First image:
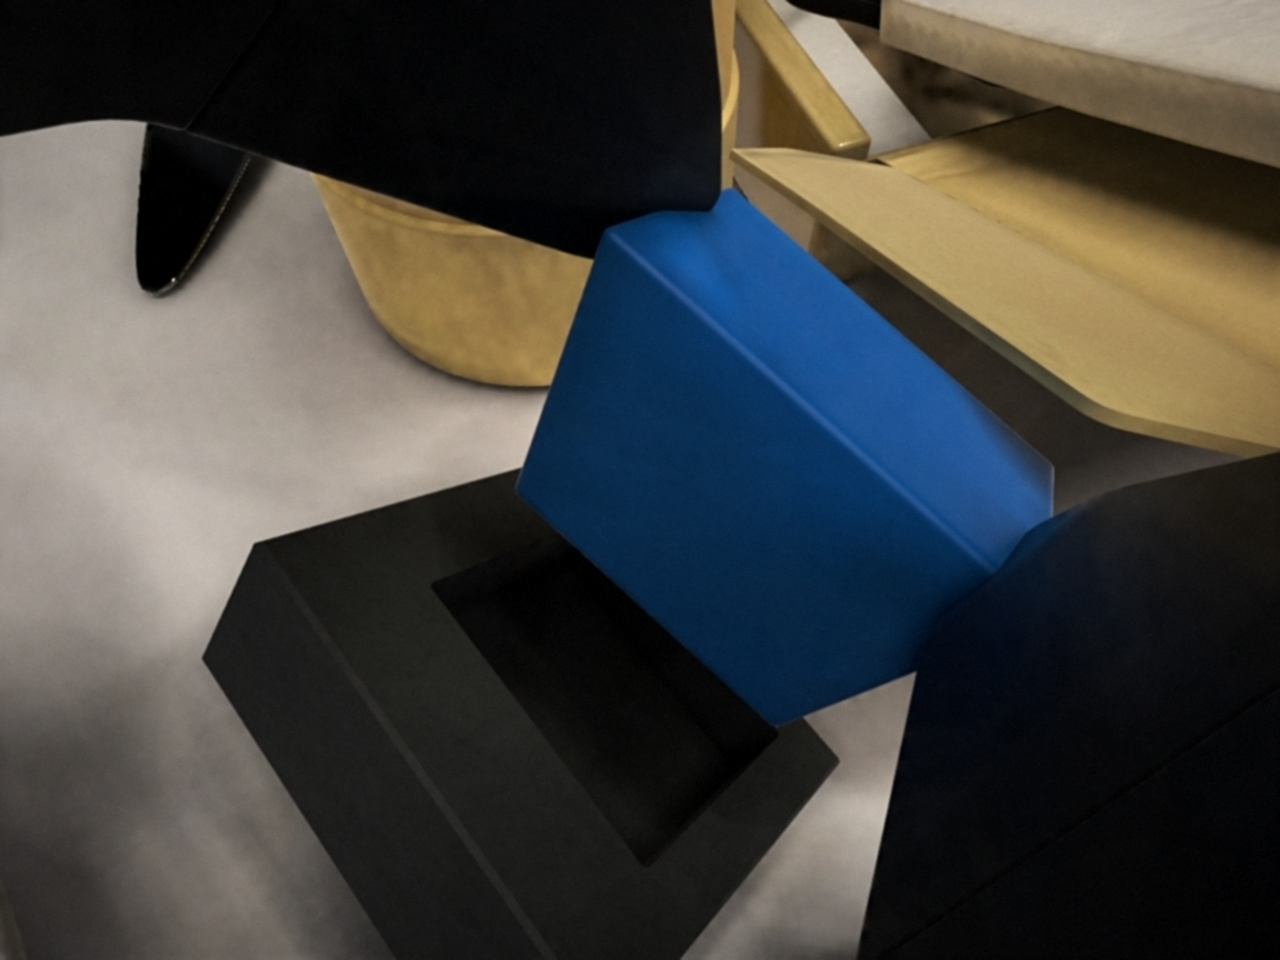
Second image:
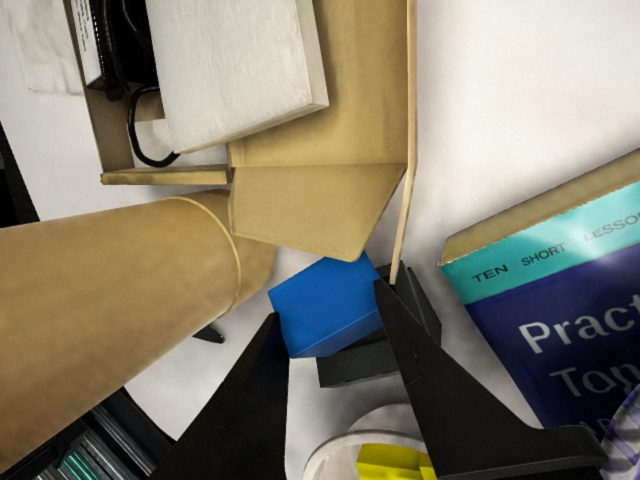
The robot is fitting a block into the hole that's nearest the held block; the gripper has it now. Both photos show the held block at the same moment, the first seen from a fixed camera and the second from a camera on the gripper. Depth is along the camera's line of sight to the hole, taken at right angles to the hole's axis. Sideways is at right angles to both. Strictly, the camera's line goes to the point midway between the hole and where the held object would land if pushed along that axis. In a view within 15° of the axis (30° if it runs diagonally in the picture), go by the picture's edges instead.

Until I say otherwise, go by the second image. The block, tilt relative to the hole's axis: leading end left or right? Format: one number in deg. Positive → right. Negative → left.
-2

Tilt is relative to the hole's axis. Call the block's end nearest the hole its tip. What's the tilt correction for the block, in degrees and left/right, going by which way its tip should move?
2° right

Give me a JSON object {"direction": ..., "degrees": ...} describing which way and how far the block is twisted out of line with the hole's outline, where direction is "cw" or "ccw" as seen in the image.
{"direction": "ccw", "degrees": 14}

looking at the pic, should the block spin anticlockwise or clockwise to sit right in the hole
clockwise

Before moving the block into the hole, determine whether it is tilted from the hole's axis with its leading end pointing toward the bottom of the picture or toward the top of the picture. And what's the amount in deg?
Up, 1°

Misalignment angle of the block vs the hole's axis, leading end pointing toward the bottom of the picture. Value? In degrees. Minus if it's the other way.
-1

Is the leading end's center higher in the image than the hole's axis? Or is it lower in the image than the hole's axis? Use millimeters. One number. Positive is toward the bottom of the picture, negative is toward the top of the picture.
+2

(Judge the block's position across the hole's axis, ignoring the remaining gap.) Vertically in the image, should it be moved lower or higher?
Higher

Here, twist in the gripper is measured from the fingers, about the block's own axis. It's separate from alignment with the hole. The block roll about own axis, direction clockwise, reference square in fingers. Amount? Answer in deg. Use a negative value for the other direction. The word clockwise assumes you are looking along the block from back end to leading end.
-13

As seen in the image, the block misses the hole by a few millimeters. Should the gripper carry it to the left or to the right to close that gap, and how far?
To the right, 2 mm

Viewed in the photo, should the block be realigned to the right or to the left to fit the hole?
Right

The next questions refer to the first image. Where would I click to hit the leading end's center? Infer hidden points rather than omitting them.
(698, 538)

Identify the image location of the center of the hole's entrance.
(616, 664)

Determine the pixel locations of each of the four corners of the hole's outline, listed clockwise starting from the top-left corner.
(427, 583), (596, 517), (780, 734), (645, 870)

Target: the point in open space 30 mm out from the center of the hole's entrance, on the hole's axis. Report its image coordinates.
(750, 521)

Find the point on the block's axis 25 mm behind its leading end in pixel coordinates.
(839, 390)

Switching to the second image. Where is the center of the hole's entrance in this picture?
(363, 313)

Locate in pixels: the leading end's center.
(345, 308)

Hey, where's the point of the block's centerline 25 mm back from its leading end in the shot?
(327, 297)

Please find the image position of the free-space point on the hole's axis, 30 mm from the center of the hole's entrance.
(345, 301)

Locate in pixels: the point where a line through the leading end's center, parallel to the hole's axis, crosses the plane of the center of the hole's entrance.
(359, 317)

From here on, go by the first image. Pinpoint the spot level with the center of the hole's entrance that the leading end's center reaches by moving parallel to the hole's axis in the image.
(595, 653)

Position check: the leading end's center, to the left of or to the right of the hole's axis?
Left

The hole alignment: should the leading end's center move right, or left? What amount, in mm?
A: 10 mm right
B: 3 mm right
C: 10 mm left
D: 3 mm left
B
